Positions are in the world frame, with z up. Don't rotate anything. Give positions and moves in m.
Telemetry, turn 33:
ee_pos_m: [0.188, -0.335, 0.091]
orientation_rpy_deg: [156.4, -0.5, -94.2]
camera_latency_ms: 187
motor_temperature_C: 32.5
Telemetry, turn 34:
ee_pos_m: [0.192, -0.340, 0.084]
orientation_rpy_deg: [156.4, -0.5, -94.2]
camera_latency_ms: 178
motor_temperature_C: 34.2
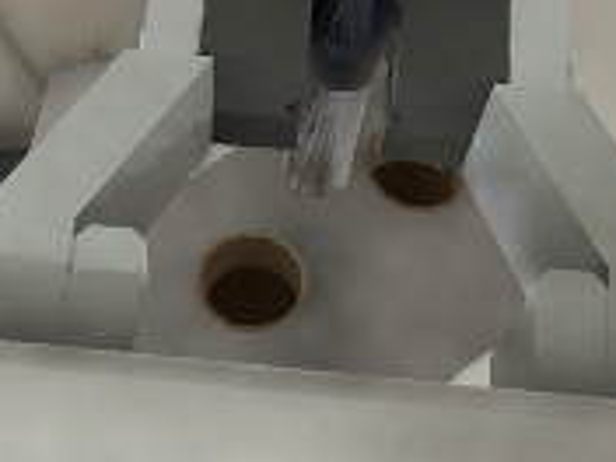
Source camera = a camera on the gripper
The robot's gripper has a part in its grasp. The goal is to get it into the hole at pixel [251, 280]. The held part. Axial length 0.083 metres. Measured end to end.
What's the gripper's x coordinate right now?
0.192

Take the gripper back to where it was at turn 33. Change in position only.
[-0.004, 0.005, 0.007]
